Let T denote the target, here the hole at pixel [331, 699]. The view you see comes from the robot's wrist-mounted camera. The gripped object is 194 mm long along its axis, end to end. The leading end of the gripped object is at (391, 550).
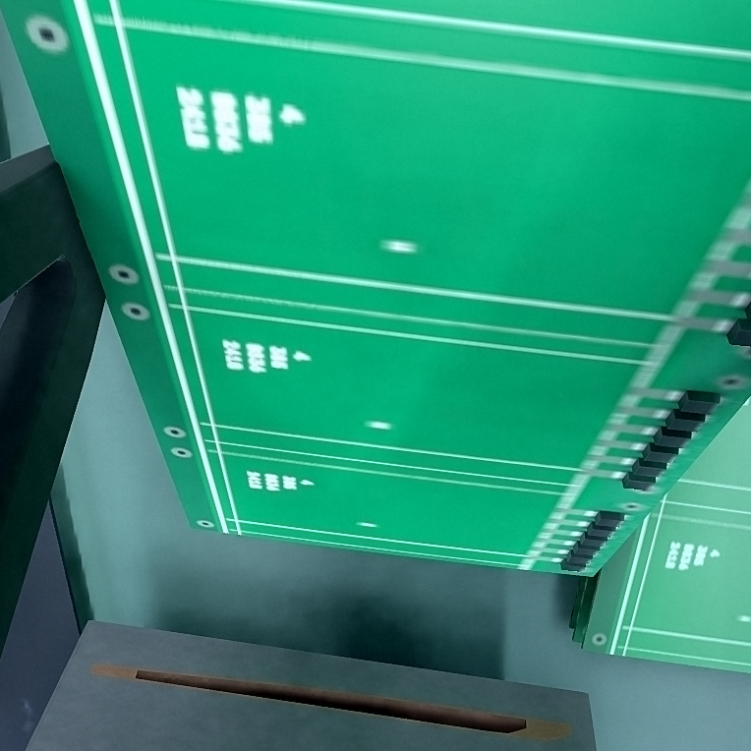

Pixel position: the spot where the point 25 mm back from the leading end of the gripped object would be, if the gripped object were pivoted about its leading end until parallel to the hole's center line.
(407, 451)
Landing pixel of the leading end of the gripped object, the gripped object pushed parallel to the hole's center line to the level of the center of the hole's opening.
(374, 652)
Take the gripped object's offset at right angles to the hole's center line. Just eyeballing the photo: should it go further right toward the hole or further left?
It should go further left.
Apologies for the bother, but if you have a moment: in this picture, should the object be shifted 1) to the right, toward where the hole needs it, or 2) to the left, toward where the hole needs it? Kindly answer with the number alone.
2
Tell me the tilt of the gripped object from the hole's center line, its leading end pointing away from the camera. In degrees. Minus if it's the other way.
25
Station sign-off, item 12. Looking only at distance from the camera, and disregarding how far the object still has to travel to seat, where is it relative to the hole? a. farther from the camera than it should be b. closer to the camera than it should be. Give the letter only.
a
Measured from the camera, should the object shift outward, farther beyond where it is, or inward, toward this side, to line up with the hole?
Inward
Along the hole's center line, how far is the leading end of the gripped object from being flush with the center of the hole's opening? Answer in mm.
31.3 mm
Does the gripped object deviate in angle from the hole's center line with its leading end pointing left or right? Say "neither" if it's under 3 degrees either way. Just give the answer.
neither
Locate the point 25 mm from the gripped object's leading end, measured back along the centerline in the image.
(401, 499)
